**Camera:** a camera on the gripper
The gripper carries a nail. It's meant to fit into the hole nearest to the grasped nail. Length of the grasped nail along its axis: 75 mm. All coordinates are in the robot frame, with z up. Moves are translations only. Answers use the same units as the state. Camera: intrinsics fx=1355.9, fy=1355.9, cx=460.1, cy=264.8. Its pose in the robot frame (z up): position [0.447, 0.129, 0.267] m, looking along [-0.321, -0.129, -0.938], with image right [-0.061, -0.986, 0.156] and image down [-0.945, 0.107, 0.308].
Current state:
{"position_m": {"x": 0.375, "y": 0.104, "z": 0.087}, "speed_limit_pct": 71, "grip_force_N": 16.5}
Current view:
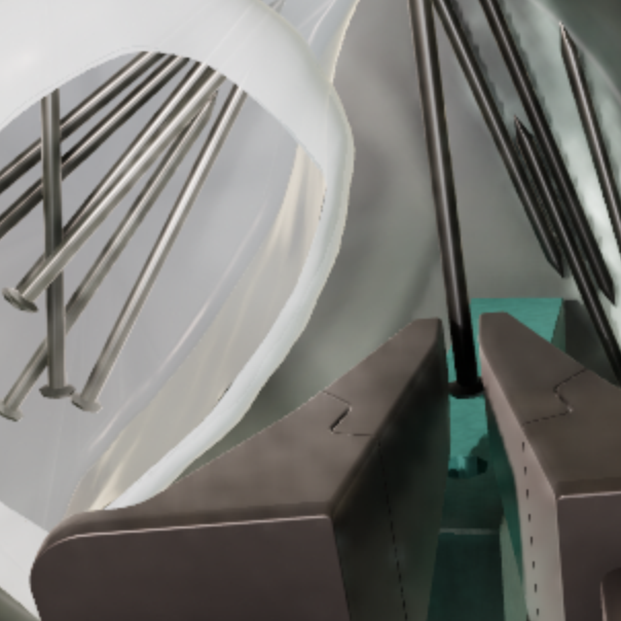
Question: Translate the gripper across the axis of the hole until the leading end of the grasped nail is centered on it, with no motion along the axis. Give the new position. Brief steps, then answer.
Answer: Now at {"x": 0.375, "y": 0.104, "z": 0.087}
Move by {"x": 0.000, "y": 0.001, "z": -0.002}
x: 0.375 + 0.000 = 0.375
y: 0.104 + 0.001 = 0.105
z: 0.087 - 0.002 = 0.085
Answer: {"x": 0.375, "y": 0.105, "z": 0.085}
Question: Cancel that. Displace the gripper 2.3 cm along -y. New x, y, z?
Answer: {"x": 0.375, "y": 0.081, "z": 0.087}
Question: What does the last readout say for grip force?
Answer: 16.5 N
